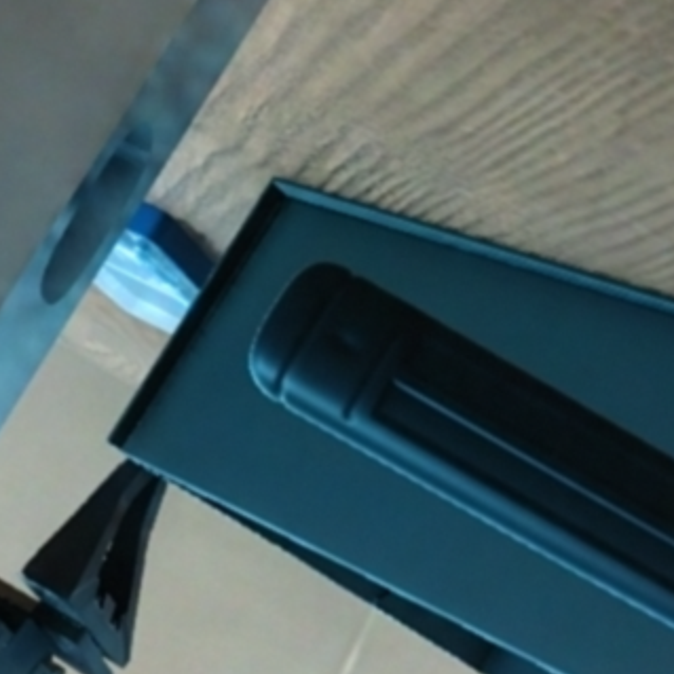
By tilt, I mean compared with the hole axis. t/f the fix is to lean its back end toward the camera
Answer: false
